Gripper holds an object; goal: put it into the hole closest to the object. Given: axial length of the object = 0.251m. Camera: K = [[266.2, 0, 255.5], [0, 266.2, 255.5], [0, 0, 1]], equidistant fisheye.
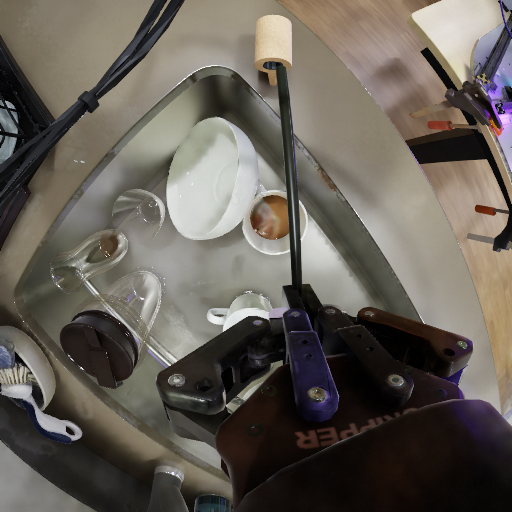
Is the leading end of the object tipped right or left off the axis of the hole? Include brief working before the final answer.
Leading end at [280, 68]
50 mm back along its center line: [286, 123]
If it were straight, that would be at [279, 129]
The difference has a component of 6.6 px right
At about 1.47 px/mm, that's 6.6 / 1.47 = 4.5 mm
Its rear end leans asin(4.5 / 50) = 5° that way, so its leading end points left
So: Left
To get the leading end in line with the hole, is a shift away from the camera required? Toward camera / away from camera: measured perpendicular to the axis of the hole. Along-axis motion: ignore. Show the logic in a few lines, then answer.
Leading end at [280, 68], hole at [273, 65]
Gap along the axis ≈ 7.0 mm
Pushed straight in, it lands at [280, 60]
Its miss has a component of 5.7 px towards the camera
Scale that way ≈ 0.58 px/mm
Offset = 5.7 / 0.58 = 9.8 mm
So: Yes
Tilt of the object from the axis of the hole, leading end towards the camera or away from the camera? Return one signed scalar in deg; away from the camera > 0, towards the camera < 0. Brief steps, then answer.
If it were straight, the object would be seen about 63° from end-on
It's seen about 50° from end-on
Its rear end leans 63 - 50 = 13° towards the camera, so its leading end points away from the camera
So: +13
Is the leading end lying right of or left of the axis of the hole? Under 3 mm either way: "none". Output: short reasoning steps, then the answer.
Leading end at [280, 68], hole at [273, 65]
Gap along the axis ≈ 7.0 mm
Pushed straight in, it lands at [280, 60]
Its miss has a component of 7.8 px right
Scale that way ≈ 1.33 px/mm
Offset = 7.8 / 1.33 = 5.9 mm
So: Right
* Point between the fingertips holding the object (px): [295, 298]
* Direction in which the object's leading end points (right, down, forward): [-0.04, -1.00, 0.00]
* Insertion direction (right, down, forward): [0.03, -0.97, -0.23]
